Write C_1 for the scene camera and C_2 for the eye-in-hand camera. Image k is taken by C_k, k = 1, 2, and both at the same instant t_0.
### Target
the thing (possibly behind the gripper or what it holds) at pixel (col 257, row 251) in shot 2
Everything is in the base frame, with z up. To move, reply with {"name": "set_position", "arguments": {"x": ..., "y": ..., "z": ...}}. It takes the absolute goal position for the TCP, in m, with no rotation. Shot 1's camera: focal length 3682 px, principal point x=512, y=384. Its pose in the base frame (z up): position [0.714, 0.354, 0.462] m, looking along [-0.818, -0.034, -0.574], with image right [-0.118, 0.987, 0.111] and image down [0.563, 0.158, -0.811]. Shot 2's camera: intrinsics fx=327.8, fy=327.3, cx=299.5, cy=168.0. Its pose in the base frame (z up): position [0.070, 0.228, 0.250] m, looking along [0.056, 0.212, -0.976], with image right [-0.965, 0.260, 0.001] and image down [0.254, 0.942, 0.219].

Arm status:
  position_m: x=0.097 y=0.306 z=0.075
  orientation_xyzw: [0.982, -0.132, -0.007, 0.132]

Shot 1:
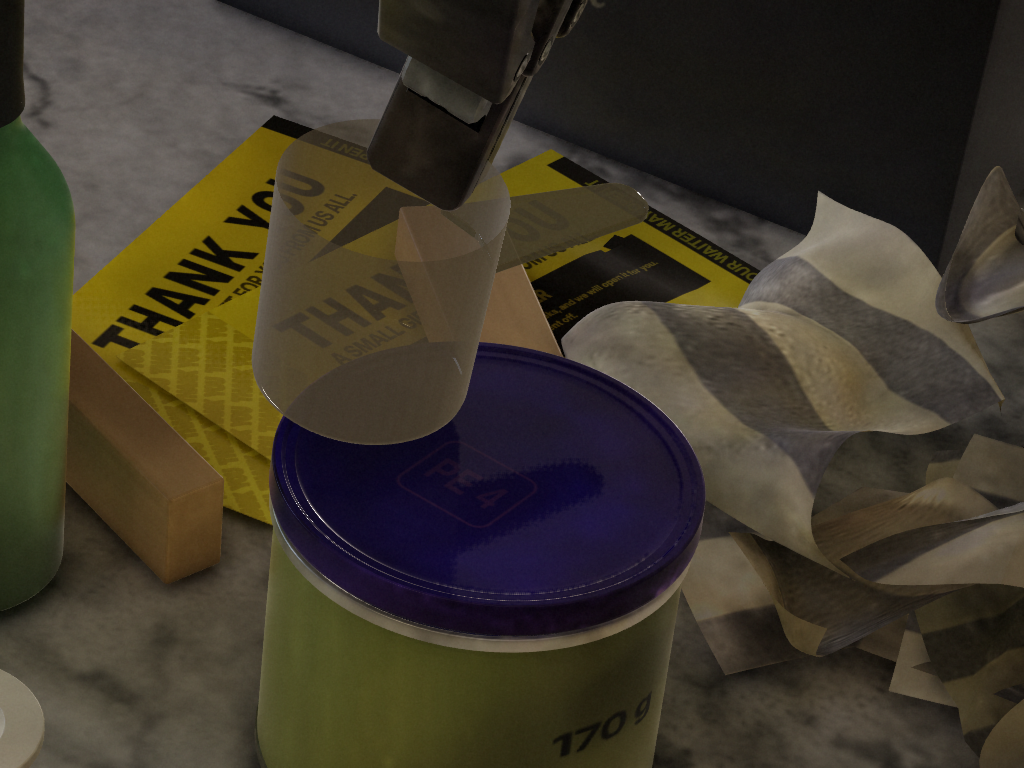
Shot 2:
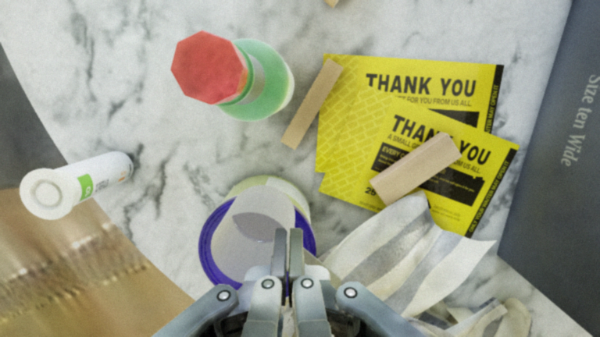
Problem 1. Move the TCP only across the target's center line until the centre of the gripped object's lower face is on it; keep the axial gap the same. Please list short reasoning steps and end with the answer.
Now at x=0.097 y=0.306 z=0.075
Move by x=0.014 y=0.029 z=0.000
x: 0.097 + 0.014 = 0.111
y: 0.306 + 0.029 = 0.335
z: 0.075 + 0.000 = 0.075
Answer: {"name": "set_position", "arguments": {"x": 0.111, "y": 0.335, "z": 0.075}}
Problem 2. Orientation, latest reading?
[0.982, -0.132, -0.007, 0.132]
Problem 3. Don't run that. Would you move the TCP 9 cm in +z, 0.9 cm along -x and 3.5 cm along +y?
{"name": "set_position", "arguments": {"x": 0.088, "y": 0.341, "z": 0.165}}
